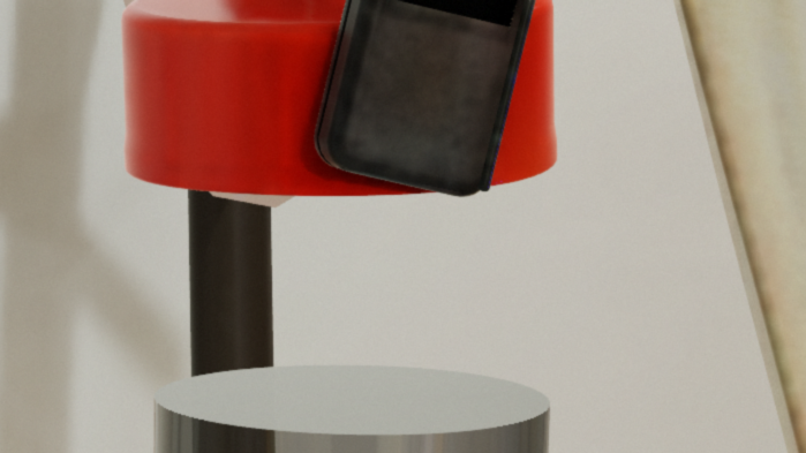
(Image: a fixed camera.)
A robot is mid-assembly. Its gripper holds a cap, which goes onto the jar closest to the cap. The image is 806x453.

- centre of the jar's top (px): (352, 397)
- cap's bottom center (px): (342, 168)
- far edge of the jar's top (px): (352, 364)
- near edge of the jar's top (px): (352, 432)
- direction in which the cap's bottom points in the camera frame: [0.03, 0.98, 0.19]
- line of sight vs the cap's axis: 81 degrees
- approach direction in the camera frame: [-0.02, 0.99, 0.15]
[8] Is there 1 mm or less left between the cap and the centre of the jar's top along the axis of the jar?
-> no
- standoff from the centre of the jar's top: 27.8 mm
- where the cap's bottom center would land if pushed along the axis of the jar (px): (340, 380)
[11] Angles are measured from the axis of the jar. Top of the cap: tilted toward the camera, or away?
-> Toward
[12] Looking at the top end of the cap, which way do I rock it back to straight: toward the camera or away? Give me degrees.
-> Away from the camera, 2°
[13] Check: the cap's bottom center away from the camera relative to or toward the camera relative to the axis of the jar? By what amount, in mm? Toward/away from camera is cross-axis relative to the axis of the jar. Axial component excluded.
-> away, 12.3 mm
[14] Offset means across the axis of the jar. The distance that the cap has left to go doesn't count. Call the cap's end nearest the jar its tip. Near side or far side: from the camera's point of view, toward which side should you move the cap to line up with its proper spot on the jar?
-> Near side
